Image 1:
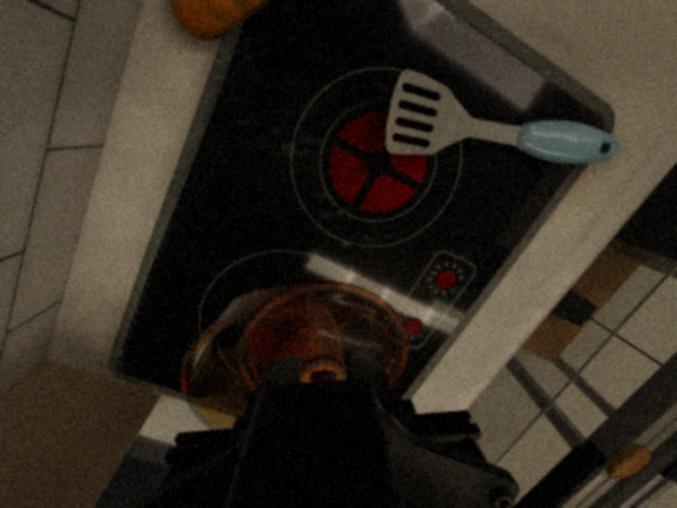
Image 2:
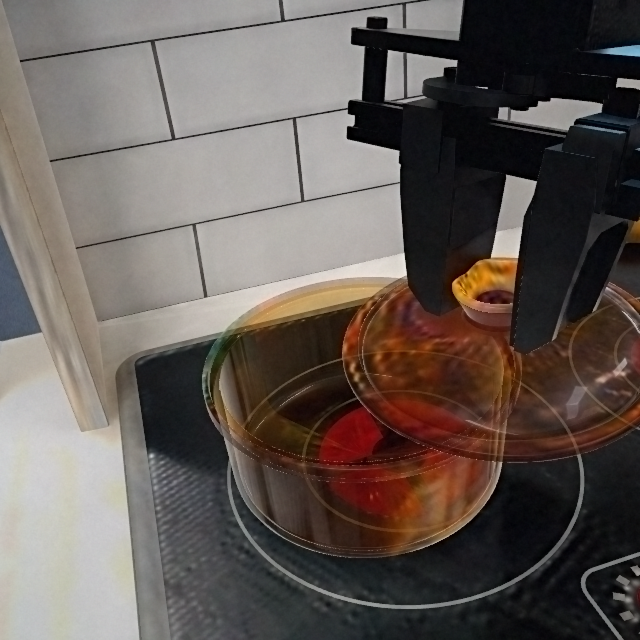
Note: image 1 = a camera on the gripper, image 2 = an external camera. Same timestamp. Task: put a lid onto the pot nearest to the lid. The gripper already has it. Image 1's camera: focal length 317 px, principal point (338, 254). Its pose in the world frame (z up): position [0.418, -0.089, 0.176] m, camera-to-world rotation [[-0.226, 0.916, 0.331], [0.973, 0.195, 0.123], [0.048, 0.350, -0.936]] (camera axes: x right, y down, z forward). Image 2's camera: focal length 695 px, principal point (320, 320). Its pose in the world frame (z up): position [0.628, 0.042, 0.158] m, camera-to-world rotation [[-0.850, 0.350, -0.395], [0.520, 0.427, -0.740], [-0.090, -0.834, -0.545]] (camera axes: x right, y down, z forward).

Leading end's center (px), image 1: (324, 354)
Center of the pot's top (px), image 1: (267, 384)
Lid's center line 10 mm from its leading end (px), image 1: (324, 369)
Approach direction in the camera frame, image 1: [-0.05, -0.35, 0.94]
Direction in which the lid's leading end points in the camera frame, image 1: [-0.06, -0.40, 0.91]
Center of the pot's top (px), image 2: (359, 360)
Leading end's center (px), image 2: (498, 345)
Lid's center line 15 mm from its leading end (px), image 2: (499, 299)
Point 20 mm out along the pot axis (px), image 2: (354, 299)
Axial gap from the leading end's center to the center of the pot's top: 5.5 mm
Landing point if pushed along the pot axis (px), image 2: (497, 362)
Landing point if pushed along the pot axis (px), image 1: (324, 347)
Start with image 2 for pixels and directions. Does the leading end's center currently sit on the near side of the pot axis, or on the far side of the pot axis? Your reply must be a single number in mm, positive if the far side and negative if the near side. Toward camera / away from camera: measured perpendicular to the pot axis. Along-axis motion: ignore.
-1.0
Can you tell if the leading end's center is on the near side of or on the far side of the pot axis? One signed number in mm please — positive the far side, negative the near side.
-1.0
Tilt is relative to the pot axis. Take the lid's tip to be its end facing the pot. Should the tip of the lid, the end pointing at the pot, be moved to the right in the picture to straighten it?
No
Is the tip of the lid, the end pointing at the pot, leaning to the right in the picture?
Yes
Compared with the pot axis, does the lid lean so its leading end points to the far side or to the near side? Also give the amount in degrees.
Far side, 3 degrees
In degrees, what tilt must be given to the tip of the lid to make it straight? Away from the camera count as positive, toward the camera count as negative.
-3°
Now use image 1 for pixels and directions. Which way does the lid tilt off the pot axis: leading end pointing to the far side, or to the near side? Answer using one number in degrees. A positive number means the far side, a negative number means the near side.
-3
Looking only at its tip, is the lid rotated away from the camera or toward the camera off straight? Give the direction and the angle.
Toward the camera, 3°
